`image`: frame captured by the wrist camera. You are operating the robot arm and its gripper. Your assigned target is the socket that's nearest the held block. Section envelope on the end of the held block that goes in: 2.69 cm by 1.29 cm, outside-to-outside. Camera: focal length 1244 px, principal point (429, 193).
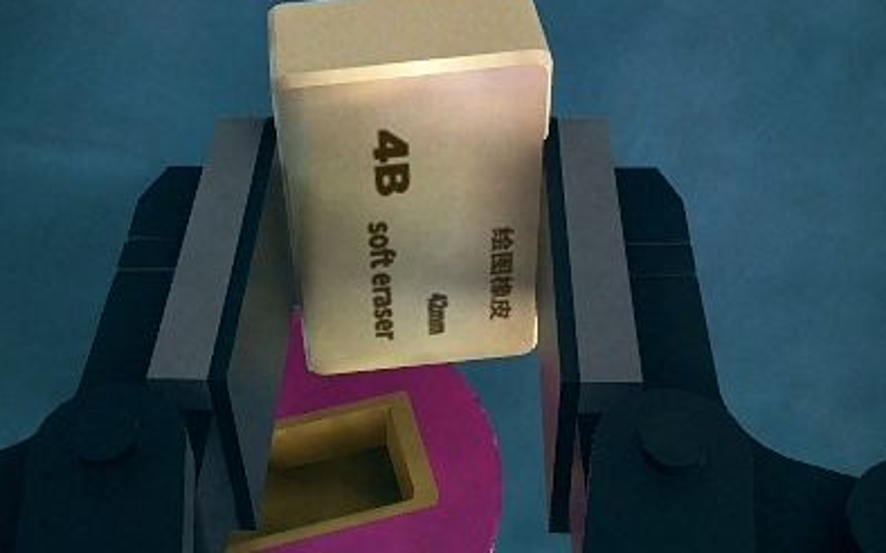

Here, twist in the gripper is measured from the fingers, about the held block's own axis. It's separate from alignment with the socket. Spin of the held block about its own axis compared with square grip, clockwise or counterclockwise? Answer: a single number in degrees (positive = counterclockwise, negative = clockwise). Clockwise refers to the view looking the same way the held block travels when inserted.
9

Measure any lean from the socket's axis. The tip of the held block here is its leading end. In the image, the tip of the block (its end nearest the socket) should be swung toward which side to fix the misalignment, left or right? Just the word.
left

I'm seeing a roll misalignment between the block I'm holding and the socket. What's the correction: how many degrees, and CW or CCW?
9° CCW

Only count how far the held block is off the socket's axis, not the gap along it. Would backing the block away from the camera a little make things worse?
Yes

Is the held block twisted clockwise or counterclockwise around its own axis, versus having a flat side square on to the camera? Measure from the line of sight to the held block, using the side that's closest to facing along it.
counterclockwise

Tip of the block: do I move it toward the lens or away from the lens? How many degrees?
Away from the lens, 10°

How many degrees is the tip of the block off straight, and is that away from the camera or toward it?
10°, toward the camera

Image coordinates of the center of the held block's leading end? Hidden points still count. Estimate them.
(418, 330)

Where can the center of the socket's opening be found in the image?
(301, 474)

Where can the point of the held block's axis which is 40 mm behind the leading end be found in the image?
(402, 59)

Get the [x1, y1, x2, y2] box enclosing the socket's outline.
[187, 404, 416, 551]

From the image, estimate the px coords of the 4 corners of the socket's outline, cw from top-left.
(187, 451), (388, 404), (416, 498), (206, 551)

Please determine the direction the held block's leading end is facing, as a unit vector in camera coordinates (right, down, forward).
[0.03, 0.74, 0.67]

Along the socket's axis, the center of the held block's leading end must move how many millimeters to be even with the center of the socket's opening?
32.6 mm

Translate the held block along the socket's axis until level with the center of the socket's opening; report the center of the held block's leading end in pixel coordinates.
(408, 451)

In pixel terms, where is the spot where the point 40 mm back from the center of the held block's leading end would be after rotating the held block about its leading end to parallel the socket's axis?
(436, 108)
